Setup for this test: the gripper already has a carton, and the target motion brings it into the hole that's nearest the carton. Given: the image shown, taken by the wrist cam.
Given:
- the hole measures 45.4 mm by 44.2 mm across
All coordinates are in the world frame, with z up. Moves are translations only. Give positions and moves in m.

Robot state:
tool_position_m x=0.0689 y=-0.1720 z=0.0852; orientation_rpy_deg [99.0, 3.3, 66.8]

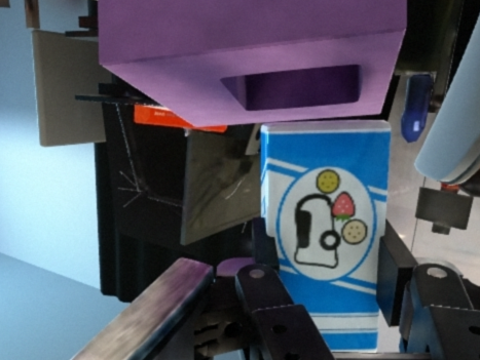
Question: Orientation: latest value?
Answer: [99.0, 3.3, 66.8]

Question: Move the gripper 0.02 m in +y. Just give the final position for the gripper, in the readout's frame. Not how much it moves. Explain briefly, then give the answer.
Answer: Now at x=0.0689 y=-0.1720 z=0.0852
Move by x=0.0000 y=0.0200 z=0.0000
x: 0.0689 + 0.0000 = 0.0689
y: -0.1720 + 0.0200 = -0.1520
z: 0.0852 + 0.0000 = 0.0852
=> x=0.0689 y=-0.1520 z=0.0852
